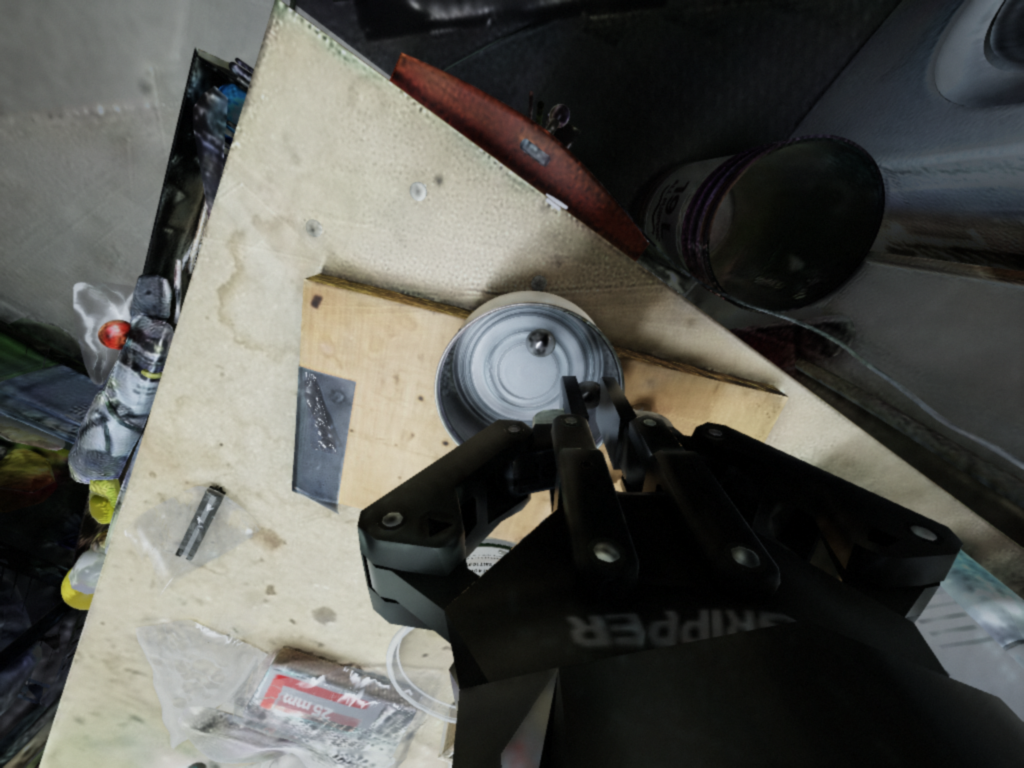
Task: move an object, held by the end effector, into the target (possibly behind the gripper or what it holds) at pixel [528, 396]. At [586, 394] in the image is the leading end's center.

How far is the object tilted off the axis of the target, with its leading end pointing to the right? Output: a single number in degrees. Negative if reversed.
2
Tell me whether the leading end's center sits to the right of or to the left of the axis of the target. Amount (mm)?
25.5 mm right
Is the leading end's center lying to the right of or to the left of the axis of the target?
Right
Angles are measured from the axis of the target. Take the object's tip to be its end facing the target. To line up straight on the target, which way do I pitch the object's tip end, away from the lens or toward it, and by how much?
Away from the lens, 11°
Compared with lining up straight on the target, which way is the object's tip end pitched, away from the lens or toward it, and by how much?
Toward the lens, 11°
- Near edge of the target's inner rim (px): [510, 307]
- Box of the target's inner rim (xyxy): [437, 305, 621, 472]
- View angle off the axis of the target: 26°
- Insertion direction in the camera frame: [0.03, -0.41, 0.91]
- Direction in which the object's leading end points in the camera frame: [0.03, -0.58, 0.81]
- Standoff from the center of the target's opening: 5.6 mm
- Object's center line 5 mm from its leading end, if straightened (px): [588, 399]
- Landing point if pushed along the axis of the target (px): [585, 388]
